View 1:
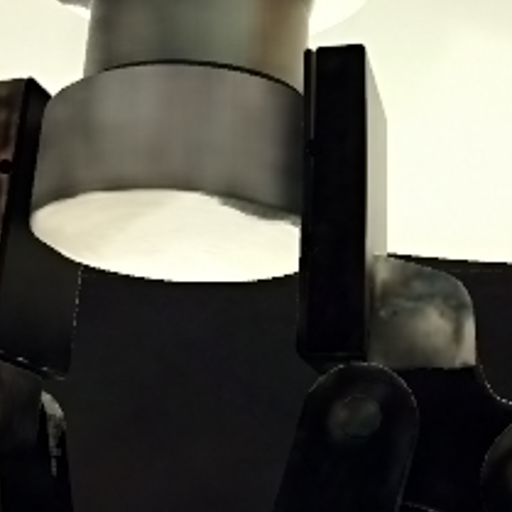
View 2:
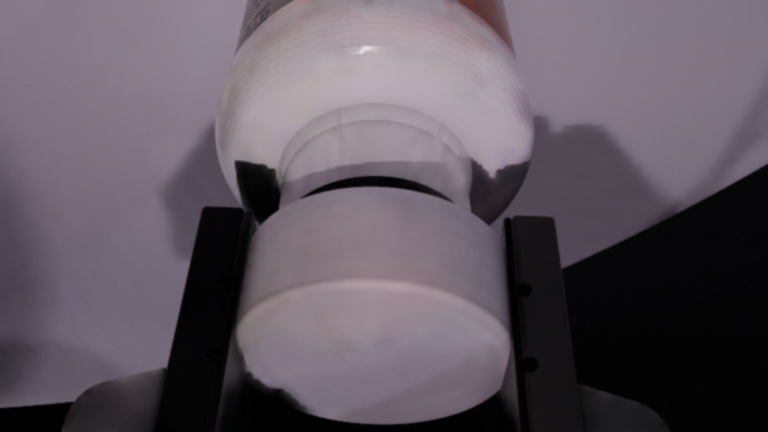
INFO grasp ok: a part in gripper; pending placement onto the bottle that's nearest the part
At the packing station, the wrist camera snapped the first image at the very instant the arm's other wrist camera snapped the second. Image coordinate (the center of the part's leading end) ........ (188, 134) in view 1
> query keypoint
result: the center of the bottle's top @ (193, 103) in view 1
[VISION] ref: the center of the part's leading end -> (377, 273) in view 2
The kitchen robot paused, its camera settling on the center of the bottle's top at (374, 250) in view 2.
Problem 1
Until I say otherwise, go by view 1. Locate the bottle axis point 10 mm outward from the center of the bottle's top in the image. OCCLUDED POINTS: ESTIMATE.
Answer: (188, 174)
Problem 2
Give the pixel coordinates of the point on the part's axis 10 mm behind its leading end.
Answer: (182, 204)
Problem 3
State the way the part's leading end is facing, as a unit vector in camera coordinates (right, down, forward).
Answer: [0.08, -0.93, 0.37]
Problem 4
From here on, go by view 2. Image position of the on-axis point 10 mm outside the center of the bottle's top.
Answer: (374, 301)
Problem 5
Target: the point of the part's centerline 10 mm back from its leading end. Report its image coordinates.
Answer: (374, 331)
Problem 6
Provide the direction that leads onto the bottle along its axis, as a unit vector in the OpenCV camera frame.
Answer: [-0.01, -0.70, 0.71]
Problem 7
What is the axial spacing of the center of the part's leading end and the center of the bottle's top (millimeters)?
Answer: 4.5 mm
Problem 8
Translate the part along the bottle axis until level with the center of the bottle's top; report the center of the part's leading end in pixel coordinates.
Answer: (377, 251)
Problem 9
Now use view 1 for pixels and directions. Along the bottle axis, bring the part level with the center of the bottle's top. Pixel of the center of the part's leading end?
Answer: (190, 103)
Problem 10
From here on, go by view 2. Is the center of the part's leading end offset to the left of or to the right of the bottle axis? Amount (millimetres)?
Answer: Right, 0.4 mm
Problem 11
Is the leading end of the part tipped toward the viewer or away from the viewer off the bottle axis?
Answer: Toward
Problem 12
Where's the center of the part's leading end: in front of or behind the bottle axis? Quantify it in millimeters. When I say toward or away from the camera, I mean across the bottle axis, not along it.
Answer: Behind, 0.1 mm
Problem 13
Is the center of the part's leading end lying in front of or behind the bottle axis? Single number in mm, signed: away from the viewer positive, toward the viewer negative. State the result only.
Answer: 0.1
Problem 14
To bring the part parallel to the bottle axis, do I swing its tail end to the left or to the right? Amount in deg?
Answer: Right, 2.4 deg
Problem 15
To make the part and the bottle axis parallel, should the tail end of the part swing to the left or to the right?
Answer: Right
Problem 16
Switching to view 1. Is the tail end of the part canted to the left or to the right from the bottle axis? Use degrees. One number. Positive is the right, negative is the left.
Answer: 0.1
